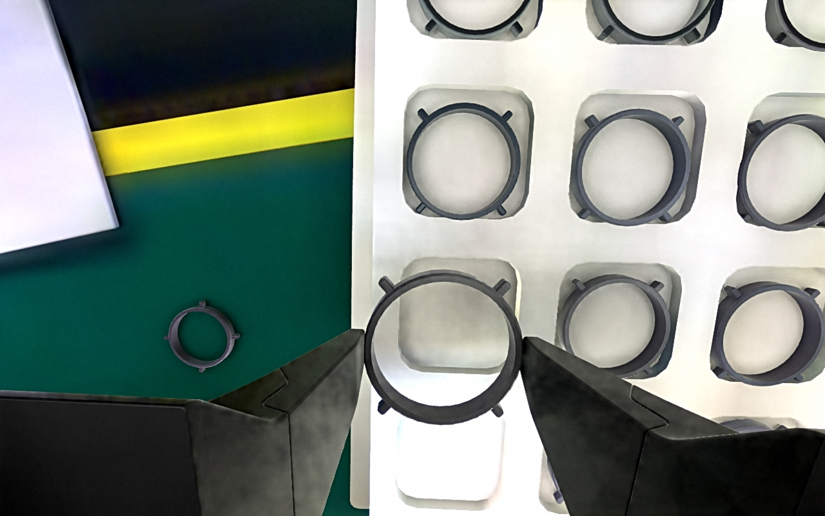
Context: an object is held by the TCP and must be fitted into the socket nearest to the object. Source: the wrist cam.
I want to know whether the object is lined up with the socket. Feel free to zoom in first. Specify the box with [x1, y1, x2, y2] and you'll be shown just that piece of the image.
[260, 150, 610, 500]
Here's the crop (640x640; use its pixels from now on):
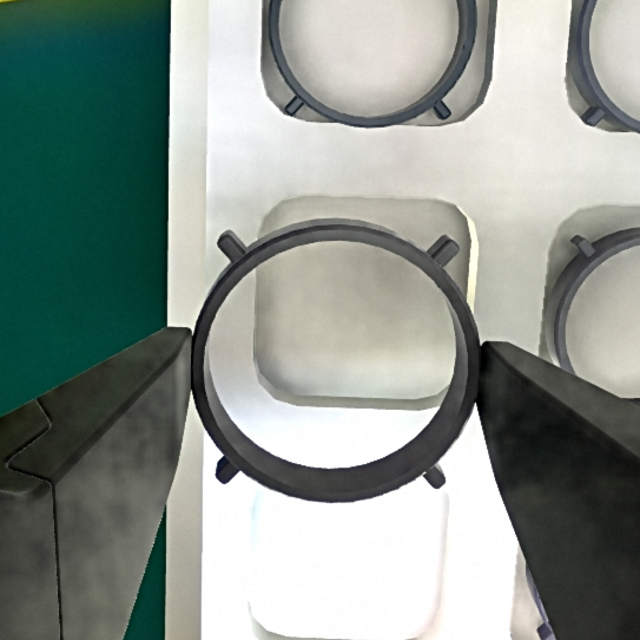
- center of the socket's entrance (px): (363, 304)
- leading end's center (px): (332, 352)
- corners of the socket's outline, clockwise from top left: (256, 190), (483, 198), (465, 413), (250, 405)
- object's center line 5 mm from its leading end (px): (334, 364)
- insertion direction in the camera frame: [0.01, -0.15, 0.99]
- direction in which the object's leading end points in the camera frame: [0.00, -0.14, 0.99]
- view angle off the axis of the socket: 19°
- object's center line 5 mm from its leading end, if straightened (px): (334, 364)
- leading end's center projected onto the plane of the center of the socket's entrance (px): (318, 278)
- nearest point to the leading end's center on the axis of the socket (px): (395, 389)
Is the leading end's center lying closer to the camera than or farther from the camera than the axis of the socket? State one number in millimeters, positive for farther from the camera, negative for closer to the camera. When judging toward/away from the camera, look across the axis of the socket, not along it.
-9.3
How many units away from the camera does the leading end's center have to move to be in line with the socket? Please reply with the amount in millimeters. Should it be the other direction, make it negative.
9.3
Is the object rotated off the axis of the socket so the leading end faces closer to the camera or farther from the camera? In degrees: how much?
0°
